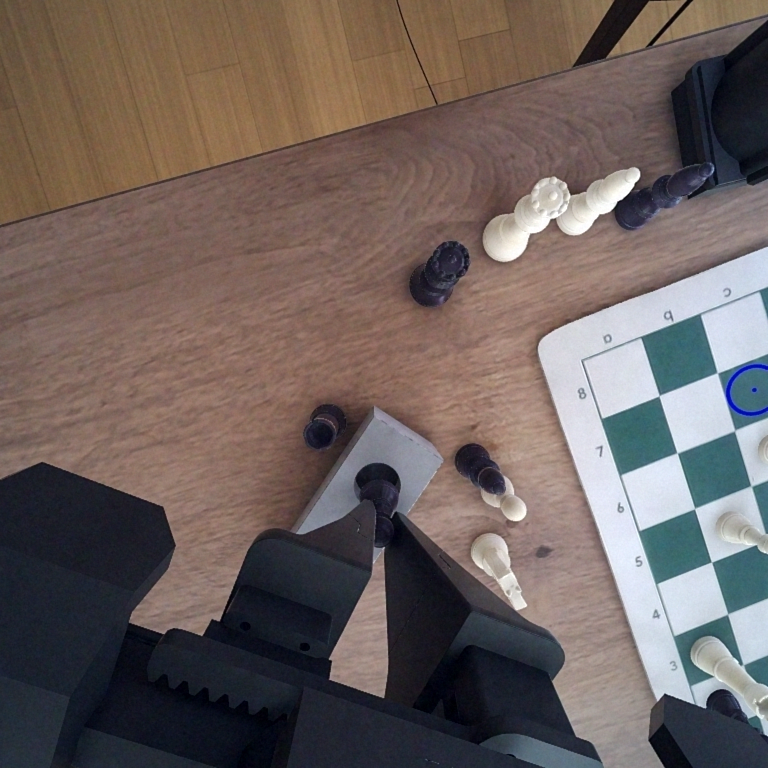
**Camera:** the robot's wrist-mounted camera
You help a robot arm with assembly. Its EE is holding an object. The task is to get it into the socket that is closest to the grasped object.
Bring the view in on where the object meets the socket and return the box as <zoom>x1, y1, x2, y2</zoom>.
<zoom>300, 420, 430, 550</zoom>
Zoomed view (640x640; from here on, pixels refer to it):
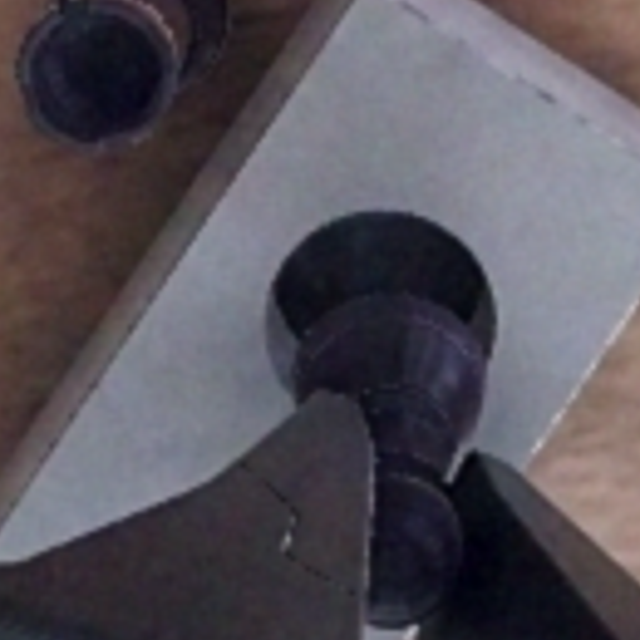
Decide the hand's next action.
Swing the object's rear end 9.2° nearer to the camera, pivoting on its leading end. Move the object 4.6 mm nearer to the camera. Then slide it straight in.
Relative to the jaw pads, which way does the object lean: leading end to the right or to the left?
left
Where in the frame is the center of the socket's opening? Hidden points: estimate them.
(380, 323)
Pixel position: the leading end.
(388, 381)
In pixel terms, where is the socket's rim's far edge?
(385, 436)
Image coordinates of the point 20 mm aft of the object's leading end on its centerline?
(390, 508)
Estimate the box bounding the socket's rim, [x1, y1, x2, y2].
[263, 209, 496, 436]
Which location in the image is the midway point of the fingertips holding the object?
(409, 460)
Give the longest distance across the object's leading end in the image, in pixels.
197
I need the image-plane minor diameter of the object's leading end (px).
174
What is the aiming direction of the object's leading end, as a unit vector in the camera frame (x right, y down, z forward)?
[-0.02, -0.24, 0.97]
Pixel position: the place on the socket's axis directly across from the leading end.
(381, 337)
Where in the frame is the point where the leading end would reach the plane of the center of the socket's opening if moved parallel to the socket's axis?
(388, 366)
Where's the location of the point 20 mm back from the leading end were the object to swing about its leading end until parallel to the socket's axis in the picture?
(393, 475)
